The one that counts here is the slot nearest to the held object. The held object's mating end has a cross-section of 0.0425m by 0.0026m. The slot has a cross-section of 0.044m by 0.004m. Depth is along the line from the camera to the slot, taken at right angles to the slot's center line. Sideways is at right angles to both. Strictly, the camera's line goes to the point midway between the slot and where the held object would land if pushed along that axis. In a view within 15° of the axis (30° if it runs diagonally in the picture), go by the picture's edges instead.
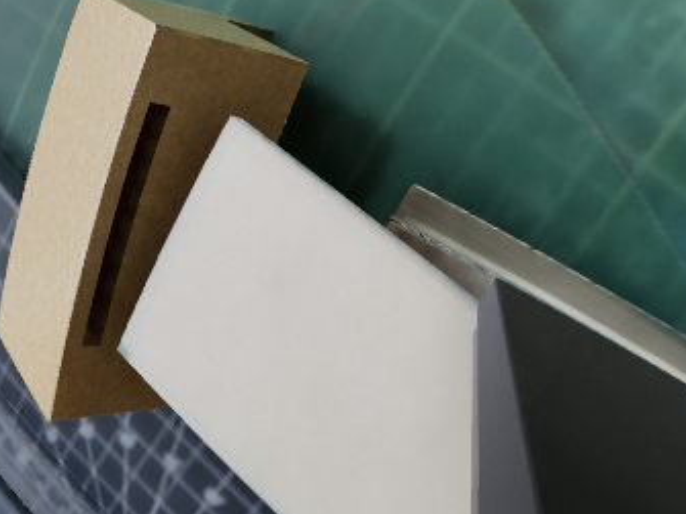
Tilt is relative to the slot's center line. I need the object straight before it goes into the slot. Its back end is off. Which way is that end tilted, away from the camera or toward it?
Away from the camera.
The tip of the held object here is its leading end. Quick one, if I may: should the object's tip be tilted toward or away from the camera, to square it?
Away
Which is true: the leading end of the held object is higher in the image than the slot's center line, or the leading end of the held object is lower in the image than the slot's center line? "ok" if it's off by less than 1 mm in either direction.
Higher
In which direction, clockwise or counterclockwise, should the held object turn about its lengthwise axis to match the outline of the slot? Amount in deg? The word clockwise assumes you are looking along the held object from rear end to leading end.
Counterclockwise, 6°
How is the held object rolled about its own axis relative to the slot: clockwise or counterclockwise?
Clockwise
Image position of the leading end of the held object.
(170, 236)
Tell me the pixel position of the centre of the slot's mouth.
(120, 231)
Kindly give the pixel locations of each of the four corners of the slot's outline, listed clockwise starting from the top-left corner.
(149, 102), (171, 105), (100, 345), (80, 346)
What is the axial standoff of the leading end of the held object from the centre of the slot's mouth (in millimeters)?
11.2 mm
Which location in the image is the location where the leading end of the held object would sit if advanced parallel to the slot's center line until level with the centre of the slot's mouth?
(141, 206)
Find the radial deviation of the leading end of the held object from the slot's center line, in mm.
5.2 mm
